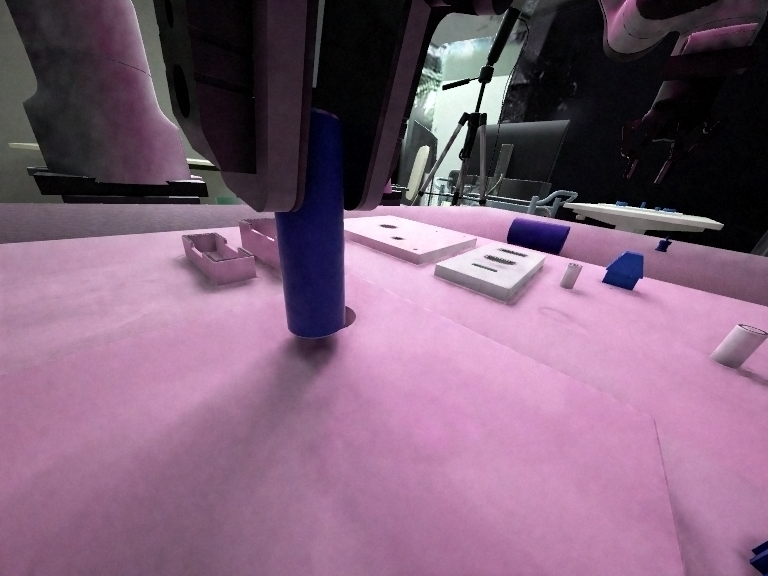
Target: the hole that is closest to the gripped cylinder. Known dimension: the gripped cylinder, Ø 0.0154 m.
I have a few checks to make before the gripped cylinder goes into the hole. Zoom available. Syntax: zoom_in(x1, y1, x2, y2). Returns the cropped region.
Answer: zoom_in(160, 100, 530, 470)
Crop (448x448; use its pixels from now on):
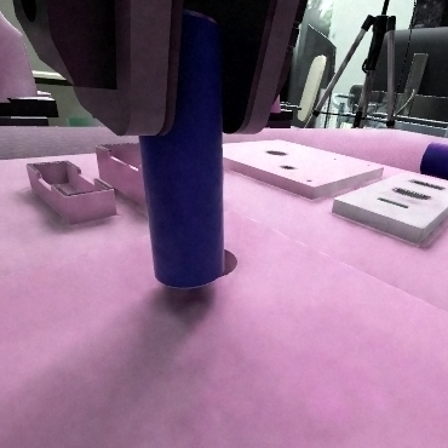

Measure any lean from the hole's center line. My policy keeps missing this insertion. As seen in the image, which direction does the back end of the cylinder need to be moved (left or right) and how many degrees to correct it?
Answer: Right, 3 degrees

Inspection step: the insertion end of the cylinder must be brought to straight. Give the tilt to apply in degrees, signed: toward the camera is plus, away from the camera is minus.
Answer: -4°

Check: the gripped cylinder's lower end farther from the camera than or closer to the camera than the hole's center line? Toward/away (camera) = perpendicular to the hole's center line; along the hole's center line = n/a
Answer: closer

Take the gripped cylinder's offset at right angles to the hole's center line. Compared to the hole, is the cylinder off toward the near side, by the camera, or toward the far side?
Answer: Toward the near side, 11 mm.
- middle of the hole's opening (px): (207, 260)
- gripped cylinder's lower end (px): (190, 271)
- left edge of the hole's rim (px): (175, 261)
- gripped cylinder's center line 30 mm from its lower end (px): (181, 135)
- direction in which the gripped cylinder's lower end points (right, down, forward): [-0.05, 0.93, 0.37]

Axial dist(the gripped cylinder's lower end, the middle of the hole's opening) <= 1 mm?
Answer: no
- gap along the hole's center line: 4 mm
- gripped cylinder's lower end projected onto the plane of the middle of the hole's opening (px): (190, 286)
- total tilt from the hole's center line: 5 degrees
